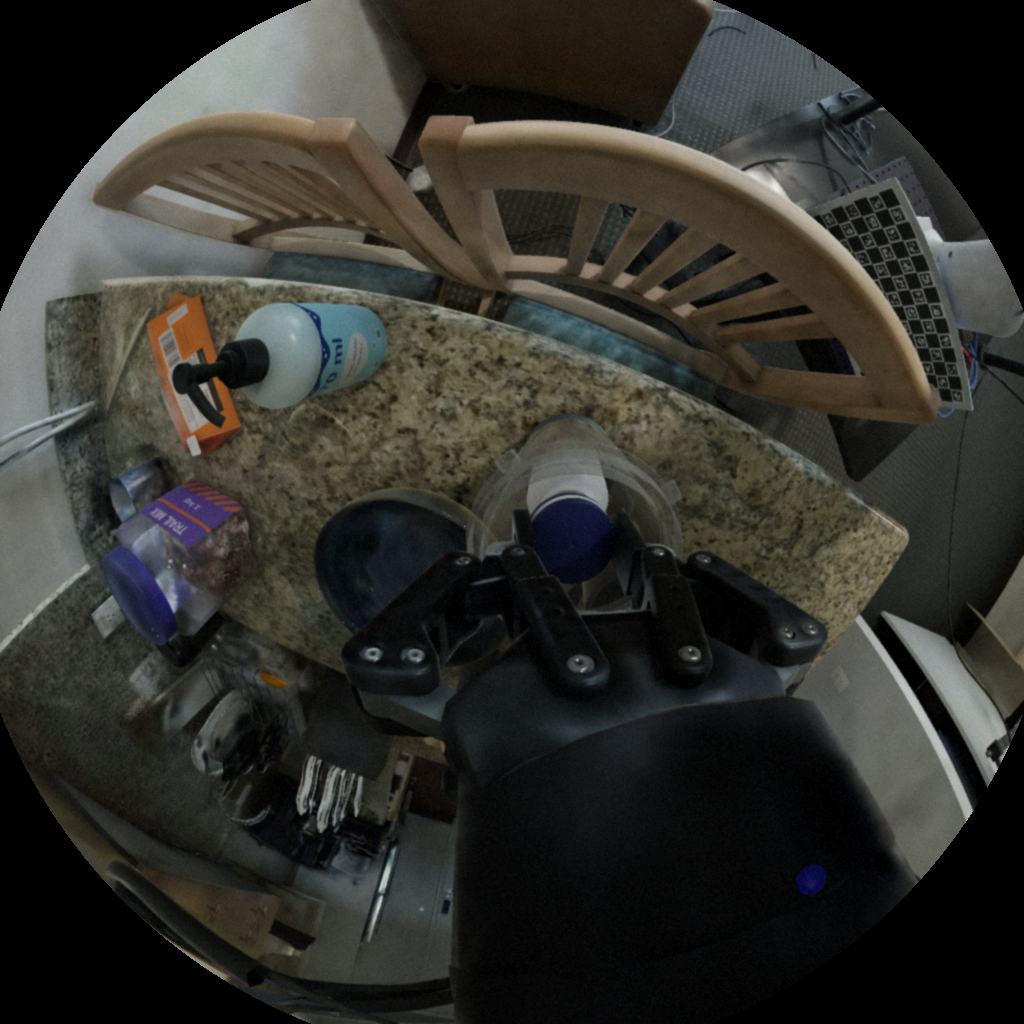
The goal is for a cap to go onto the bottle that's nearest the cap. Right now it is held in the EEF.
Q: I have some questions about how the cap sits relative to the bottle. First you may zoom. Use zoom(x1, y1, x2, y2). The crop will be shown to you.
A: zoom(480, 420, 680, 620)
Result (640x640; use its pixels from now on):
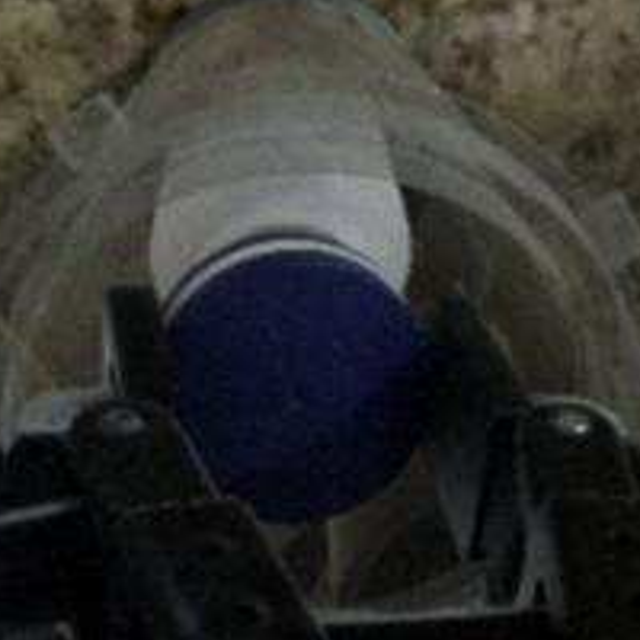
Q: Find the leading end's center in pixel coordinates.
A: [282, 365]
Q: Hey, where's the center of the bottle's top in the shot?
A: [283, 305]
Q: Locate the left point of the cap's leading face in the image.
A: [145, 377]
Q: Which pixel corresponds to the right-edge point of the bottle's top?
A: [373, 301]
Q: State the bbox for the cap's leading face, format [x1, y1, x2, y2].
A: [145, 231, 415, 488]
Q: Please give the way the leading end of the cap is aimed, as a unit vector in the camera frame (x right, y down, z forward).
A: [-0.01, -0.29, 0.96]
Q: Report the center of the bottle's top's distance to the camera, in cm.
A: 21.3 cm
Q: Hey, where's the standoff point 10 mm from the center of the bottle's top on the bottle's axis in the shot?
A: [284, 332]
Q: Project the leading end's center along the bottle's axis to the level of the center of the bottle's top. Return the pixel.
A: [278, 260]
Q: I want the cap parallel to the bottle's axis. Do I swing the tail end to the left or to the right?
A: Left
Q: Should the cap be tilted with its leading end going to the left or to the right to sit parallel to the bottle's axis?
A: Right
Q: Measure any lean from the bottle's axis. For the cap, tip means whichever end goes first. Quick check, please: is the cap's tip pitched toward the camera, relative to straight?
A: No
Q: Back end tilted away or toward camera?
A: toward
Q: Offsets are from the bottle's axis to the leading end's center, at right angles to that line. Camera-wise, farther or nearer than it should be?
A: Nearer
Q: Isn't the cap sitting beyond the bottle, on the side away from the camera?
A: No
